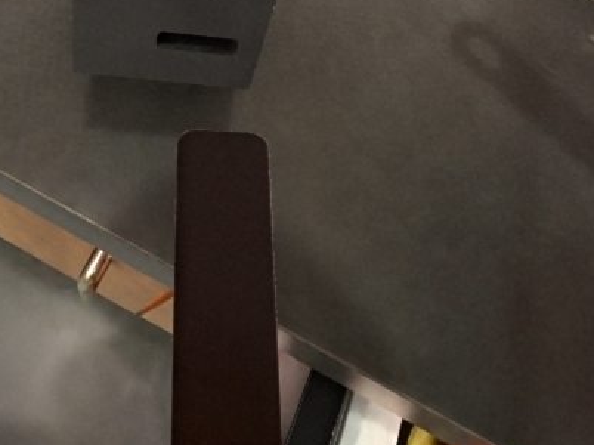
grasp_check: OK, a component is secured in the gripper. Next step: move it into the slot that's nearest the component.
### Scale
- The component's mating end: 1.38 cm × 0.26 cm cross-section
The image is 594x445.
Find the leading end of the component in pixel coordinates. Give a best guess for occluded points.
[222, 133]
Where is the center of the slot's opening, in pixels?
[197, 43]
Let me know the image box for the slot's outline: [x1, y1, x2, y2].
[155, 30, 239, 56]
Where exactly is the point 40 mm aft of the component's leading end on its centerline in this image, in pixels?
[226, 425]
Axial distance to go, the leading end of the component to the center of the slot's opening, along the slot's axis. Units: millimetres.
23.3 mm
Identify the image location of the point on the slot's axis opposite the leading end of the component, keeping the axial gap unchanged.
[202, 138]
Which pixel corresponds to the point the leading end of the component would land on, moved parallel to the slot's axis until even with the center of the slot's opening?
[214, 39]
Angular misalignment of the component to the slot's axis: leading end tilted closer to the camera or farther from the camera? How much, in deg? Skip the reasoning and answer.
Farther, 1°
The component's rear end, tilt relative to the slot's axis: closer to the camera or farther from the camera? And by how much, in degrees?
Closer, 1°
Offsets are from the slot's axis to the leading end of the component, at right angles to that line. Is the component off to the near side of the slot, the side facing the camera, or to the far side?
near
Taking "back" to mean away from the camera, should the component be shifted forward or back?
back
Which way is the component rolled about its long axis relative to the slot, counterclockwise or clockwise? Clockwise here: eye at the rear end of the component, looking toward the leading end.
Counterclockwise
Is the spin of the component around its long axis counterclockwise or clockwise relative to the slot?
Counterclockwise
